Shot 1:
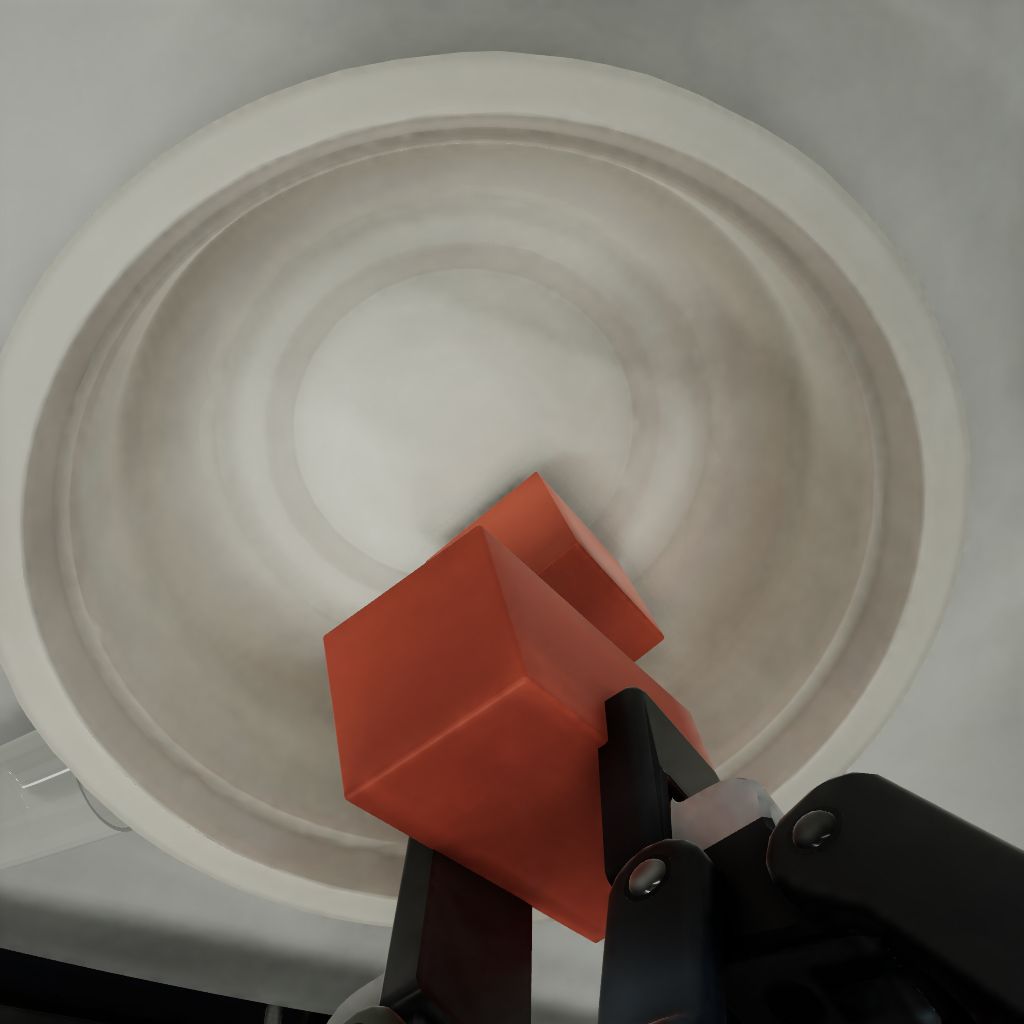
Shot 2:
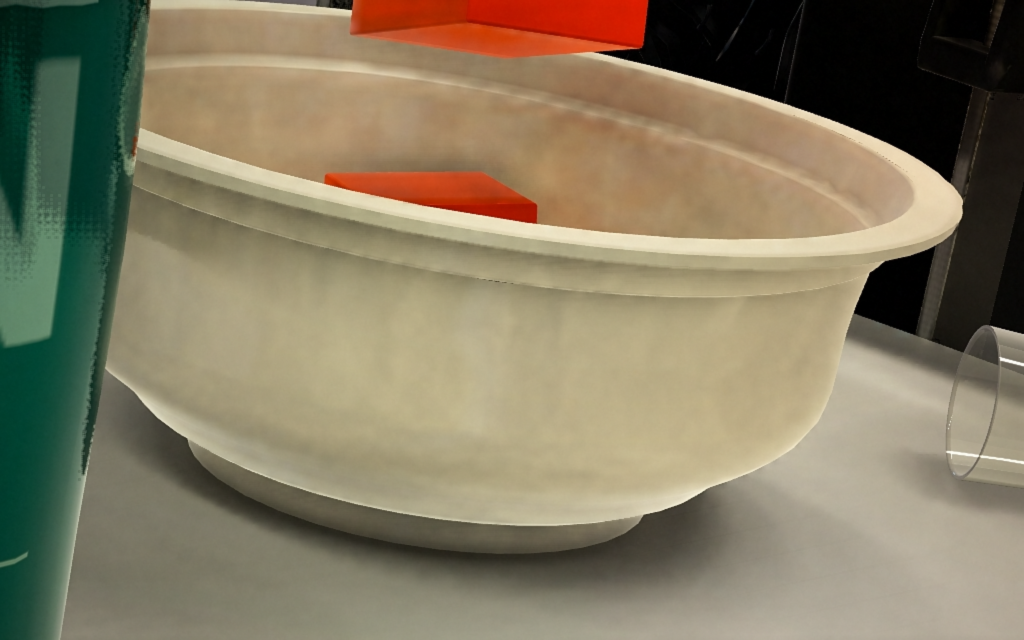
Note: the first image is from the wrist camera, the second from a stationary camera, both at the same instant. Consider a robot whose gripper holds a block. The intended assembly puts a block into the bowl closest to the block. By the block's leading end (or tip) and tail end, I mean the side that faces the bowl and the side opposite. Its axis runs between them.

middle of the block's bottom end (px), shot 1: x=519, y=675
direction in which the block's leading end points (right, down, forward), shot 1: [-0.21, -0.63, 0.74]
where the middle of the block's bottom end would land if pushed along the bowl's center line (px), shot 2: x=479, y=95
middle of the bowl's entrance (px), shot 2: x=476, y=111
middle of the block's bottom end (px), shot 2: x=488, y=42
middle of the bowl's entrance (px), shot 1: x=488, y=577
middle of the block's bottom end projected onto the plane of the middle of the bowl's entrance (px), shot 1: x=514, y=643
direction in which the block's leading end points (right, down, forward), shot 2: [-0.12, 0.99, 0.03]
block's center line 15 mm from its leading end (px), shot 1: x=542, y=751
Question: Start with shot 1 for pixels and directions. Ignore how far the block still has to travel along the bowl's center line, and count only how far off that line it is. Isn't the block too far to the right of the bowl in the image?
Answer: Yes
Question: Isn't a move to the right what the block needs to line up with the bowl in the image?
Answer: No
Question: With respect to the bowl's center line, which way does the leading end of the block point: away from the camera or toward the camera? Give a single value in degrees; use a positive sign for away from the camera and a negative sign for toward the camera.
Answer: -13.3
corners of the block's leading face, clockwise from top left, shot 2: x=348, y=35, x=466, y=22, x=644, y=49, x=507, y=59
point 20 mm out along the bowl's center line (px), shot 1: x=500, y=649
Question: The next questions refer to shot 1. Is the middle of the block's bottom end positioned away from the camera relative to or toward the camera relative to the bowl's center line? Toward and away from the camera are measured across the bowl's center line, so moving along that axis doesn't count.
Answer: away
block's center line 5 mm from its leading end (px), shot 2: x=492, y=11
